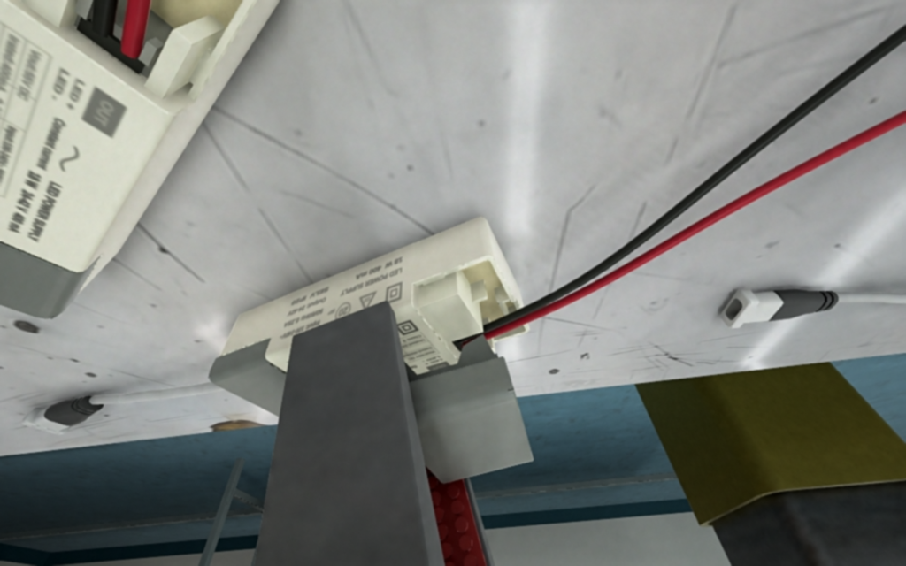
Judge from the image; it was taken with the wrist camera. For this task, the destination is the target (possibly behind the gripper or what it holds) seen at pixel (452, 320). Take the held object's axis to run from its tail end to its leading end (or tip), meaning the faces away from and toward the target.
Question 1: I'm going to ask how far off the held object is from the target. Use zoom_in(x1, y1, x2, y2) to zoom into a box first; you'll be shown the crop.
zoom_in(350, 230, 610, 490)
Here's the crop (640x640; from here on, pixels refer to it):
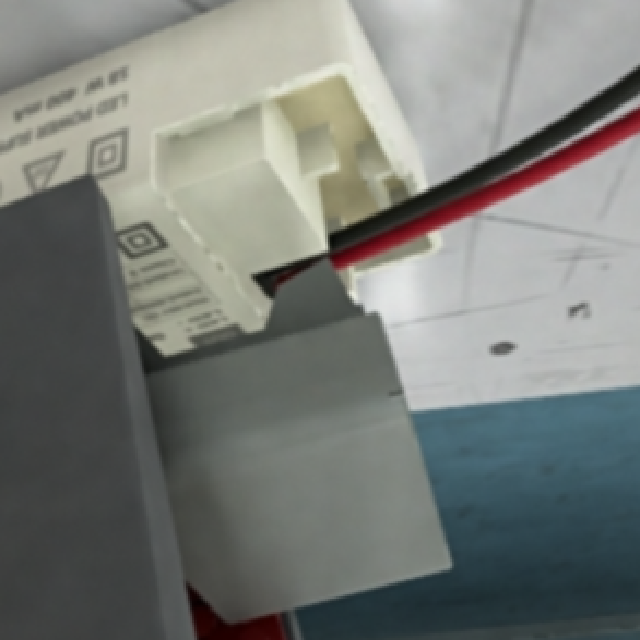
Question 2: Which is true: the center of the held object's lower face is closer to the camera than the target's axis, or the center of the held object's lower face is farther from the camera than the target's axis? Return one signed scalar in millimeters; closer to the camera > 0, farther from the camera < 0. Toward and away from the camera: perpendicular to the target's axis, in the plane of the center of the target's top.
-0.6
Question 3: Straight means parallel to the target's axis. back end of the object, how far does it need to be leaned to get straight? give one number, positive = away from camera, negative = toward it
+1.7°
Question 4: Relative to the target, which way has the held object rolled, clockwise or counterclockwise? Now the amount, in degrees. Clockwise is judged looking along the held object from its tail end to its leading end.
10.8° clockwise
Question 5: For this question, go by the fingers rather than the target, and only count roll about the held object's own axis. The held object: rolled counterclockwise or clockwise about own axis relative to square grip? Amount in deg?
0.3° counterclockwise
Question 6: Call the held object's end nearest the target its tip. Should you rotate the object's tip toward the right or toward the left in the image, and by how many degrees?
Toward the right, 5.3°
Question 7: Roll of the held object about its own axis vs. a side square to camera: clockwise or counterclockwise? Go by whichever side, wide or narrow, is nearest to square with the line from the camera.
Counterclockwise
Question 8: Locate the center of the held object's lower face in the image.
[261, 376]
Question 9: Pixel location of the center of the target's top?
[252, 222]
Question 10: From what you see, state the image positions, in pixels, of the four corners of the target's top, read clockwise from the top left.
[165, 192], [265, 156], [331, 250], [240, 279]
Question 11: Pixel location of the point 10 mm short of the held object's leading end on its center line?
[277, 467]
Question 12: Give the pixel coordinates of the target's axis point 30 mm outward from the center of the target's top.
[269, 462]
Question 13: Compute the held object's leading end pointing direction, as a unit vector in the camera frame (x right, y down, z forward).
[-0.15, -0.68, 0.72]
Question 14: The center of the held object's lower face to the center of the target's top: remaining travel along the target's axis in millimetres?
20.4 mm
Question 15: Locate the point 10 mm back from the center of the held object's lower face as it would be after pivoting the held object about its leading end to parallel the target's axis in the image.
[267, 469]
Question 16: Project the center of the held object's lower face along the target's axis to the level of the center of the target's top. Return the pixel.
[250, 225]
